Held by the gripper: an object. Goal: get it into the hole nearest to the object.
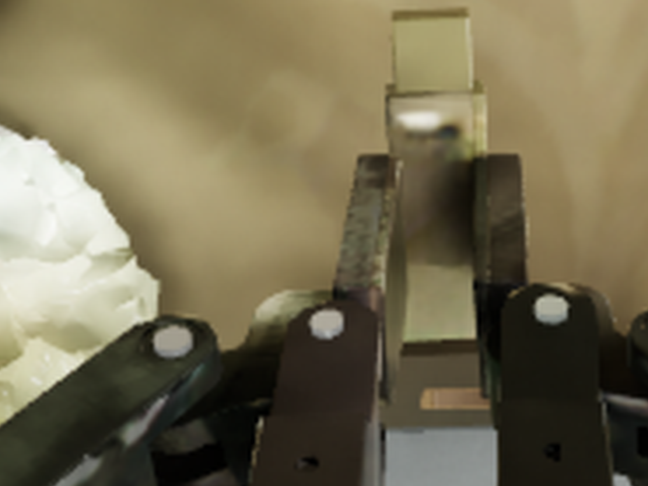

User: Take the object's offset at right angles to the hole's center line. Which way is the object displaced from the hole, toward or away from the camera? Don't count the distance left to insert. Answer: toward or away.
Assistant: toward
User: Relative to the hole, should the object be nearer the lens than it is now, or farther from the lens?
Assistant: Farther
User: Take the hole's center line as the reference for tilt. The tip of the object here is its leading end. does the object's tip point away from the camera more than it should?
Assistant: yes
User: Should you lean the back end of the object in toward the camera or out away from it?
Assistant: away
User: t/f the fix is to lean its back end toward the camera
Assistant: false
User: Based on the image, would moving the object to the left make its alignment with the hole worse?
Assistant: Yes
